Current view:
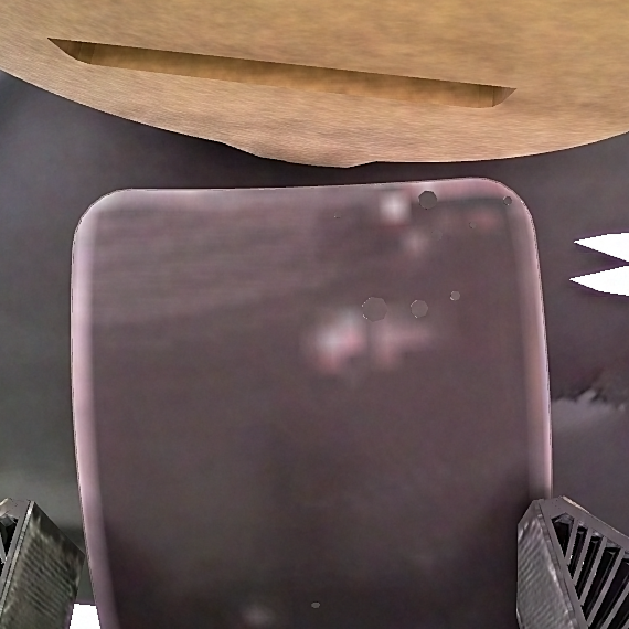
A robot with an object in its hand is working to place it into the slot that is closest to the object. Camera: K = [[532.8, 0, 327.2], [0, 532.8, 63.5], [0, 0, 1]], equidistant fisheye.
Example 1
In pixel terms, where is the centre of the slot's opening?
(269, 74)
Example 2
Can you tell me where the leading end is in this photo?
(301, 190)
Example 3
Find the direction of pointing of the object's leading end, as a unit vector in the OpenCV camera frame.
[-0.05, -0.91, 0.42]
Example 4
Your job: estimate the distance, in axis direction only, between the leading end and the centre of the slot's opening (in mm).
19.1 mm
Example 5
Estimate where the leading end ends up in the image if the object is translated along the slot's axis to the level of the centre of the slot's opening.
(315, 85)
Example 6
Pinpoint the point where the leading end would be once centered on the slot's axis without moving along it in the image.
(251, 182)
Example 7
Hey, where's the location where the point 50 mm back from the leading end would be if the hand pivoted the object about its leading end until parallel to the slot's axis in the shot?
(265, 466)
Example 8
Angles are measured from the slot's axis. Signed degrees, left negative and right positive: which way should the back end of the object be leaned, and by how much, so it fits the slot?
-9°
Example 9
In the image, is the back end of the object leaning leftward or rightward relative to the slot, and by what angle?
Rightward, 9°
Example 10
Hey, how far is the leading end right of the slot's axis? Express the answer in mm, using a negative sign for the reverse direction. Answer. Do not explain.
+8.4
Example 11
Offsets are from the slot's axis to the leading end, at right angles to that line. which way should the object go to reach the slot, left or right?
left
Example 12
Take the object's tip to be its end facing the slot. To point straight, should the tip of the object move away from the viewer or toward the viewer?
toward
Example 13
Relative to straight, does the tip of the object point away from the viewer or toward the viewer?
away
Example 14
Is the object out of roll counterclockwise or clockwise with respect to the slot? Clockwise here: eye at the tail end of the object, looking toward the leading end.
clockwise
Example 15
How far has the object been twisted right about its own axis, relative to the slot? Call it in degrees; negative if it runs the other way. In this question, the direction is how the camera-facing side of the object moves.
+2
